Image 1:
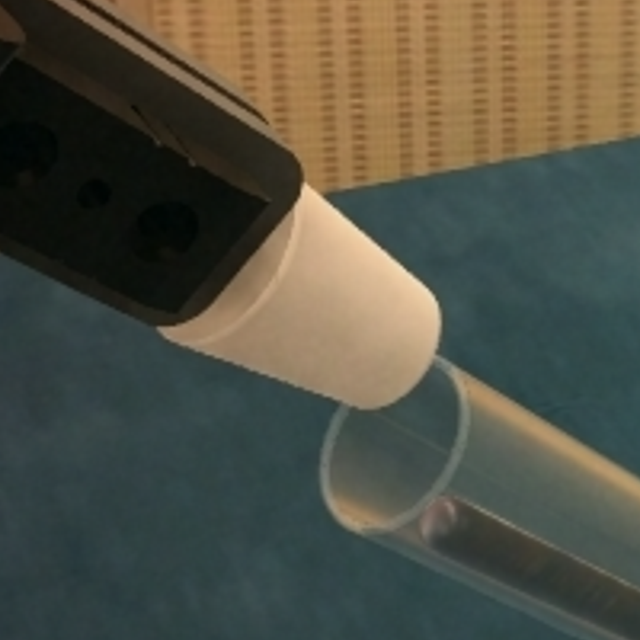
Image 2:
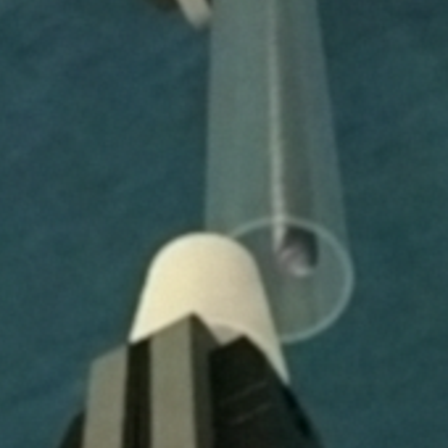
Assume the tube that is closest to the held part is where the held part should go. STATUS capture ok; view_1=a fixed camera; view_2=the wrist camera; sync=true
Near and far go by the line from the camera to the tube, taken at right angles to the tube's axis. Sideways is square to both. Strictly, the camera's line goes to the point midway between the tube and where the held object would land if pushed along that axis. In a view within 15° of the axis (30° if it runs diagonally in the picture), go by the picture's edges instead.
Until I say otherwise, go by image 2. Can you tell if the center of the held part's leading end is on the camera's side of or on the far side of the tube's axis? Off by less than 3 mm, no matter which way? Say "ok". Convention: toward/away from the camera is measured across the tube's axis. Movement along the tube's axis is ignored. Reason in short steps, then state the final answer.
Image 2: leading end at (203, 279), tube at (278, 283)
Image 1: leading end at (390, 347), tube at (390, 440)
Let g be the gap along the axis, d the offset away from image 2's camera, and s the offset to the right in image 2
s ≈ -10.4 mm
In image 2 it looks -1.4 mm out along the axis: 0.53 g + 0.84 d + 0.05 s = -1.4
In image 1 it looks 5.0 mm out along the axis: 0.75 g + 0.48 d - 0.46 s = 5.0
Solving: g = 1.6 mm, d = -2.1 mm
Answer: ok

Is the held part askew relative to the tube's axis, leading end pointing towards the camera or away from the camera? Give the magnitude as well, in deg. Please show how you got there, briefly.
Leading end at (203, 279)
10 mm back along its center line: (203, 319)
If it were straight, that would be at (202, 319)
The difference has a component of 0.3 px away from the camera
At about 6.24 px/mm, that's 0.3 / 6.24 = 0.0 mm
Its back end leans asin(0.0 / 10) = 0° that way
Answer: 0 deg

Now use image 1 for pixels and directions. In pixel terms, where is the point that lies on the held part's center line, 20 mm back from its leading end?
(260, 271)

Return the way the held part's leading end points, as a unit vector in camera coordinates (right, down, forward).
[0.53, 0.37, 0.76]

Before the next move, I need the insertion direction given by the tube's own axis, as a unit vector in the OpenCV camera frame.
[0.53, 0.39, 0.76]

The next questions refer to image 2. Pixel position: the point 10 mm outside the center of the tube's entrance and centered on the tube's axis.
(280, 323)

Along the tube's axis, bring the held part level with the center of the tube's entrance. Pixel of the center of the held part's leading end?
(204, 272)

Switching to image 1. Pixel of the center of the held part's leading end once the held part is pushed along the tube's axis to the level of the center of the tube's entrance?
(400, 353)

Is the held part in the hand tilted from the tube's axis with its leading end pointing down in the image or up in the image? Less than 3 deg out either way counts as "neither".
neither

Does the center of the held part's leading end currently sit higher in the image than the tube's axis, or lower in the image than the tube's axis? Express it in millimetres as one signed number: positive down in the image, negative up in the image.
-8.8

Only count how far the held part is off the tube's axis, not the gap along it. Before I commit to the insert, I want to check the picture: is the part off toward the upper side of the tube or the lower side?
It's off toward the upper side in the picture.
